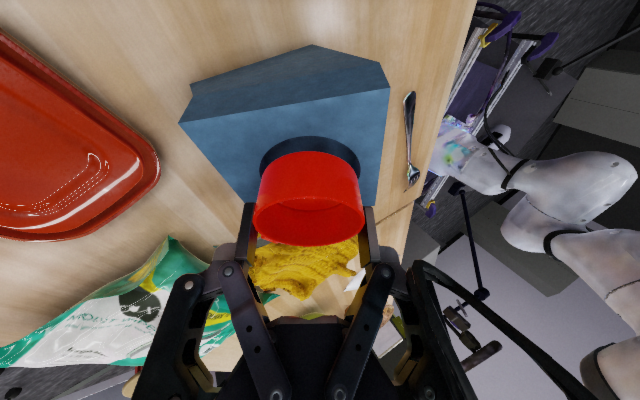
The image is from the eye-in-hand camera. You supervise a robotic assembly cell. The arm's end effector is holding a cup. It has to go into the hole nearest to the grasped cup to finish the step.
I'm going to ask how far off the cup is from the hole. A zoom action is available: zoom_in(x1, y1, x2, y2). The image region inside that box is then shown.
zoom_in(210, 70, 390, 250)
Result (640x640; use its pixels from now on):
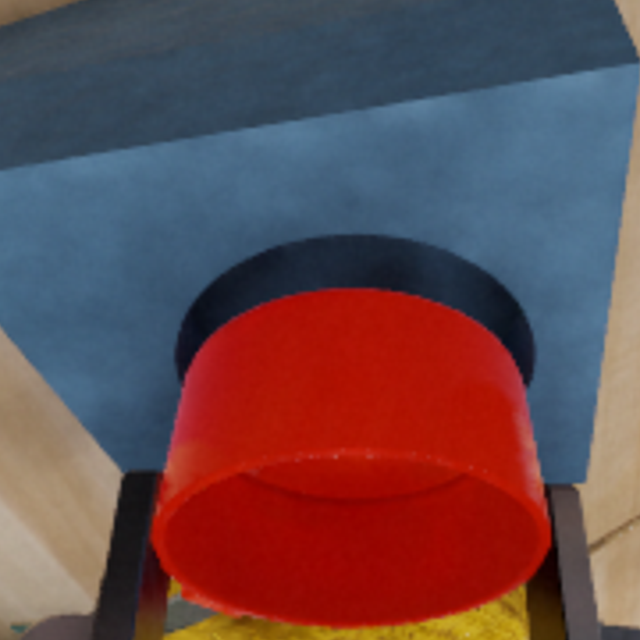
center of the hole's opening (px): (357, 378)
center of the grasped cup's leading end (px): (355, 407)
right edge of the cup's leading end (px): (519, 407)
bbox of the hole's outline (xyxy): [176, 234, 535, 475]
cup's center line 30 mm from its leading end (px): (355, 532)
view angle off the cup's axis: 52.5 degrees
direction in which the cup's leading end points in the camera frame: [-0.02, -0.84, 0.55]
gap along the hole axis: 4.4 mm
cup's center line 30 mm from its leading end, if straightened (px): (357, 531)
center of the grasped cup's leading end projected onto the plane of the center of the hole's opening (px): (355, 391)

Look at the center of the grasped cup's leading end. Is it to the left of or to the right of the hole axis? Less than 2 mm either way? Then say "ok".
ok

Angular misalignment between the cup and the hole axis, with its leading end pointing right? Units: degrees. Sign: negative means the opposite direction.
0.9

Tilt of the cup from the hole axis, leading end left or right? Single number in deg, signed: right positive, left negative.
0.9

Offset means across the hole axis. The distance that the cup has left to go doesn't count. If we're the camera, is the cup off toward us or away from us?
away from us
